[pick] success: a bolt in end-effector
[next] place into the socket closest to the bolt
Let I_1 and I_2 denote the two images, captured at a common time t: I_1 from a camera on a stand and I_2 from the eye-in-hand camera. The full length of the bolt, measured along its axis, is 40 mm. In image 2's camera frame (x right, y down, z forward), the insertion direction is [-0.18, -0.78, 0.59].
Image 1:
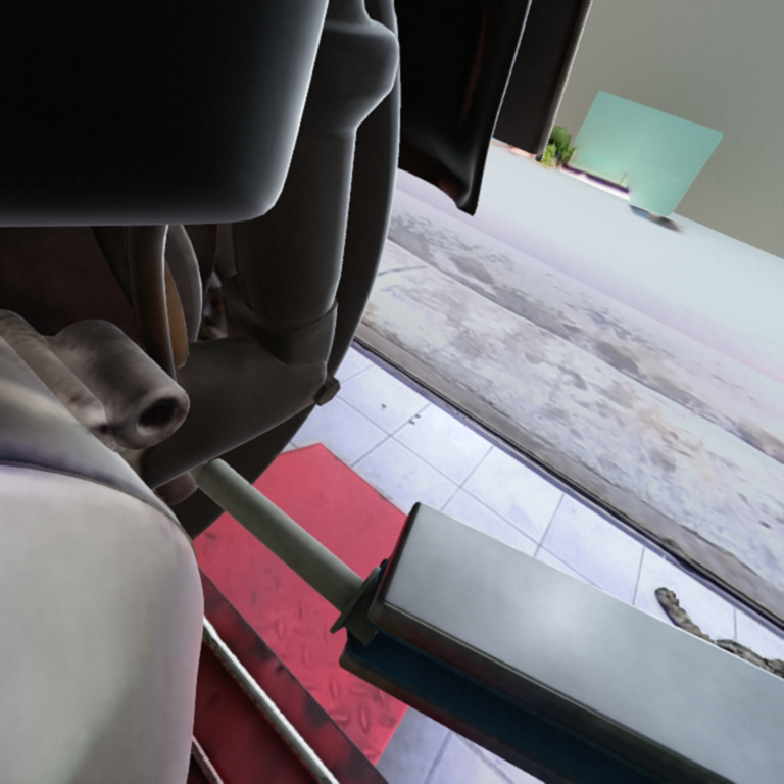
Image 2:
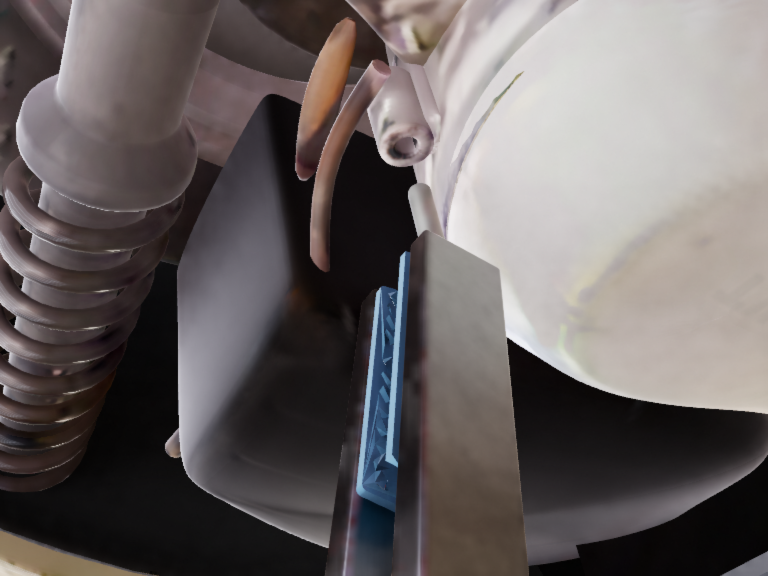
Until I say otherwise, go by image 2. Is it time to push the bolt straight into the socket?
Not yet. Swing the bolt's back end 7° farther from the camera, pivoting on its leading end. Then push it straight in.
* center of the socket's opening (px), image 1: [155, 420]
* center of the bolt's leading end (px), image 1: [207, 470]
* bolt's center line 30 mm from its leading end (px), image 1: [334, 580]
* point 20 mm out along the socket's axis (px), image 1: [220, 485]
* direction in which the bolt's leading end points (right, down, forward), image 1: [-0.79, -0.57, 0.21]
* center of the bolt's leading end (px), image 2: [419, 190]
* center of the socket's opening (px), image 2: [407, 147]
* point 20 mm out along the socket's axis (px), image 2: [423, 201]
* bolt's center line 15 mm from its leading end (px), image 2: [429, 230]
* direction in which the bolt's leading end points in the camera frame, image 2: [-0.14, -0.71, 0.69]
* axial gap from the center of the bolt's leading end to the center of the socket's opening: 16.0 mm
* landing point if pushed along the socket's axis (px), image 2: [406, 147]
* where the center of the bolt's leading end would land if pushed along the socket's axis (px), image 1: [156, 418]
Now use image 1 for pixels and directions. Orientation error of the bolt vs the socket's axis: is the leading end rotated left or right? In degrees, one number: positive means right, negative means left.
-4
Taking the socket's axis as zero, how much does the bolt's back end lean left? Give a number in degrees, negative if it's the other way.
-4
